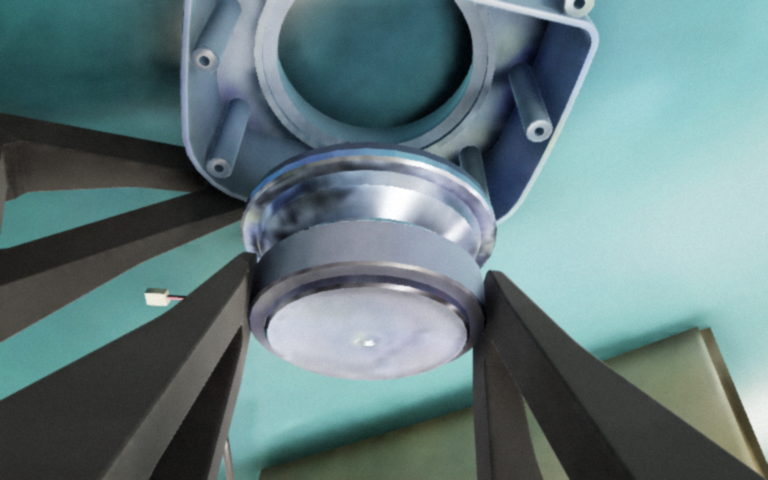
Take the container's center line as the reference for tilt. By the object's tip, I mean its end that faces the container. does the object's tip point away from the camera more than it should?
no
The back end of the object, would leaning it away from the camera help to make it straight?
No
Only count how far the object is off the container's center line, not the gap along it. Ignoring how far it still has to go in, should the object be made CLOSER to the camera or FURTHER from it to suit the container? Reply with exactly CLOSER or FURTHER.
CLOSER
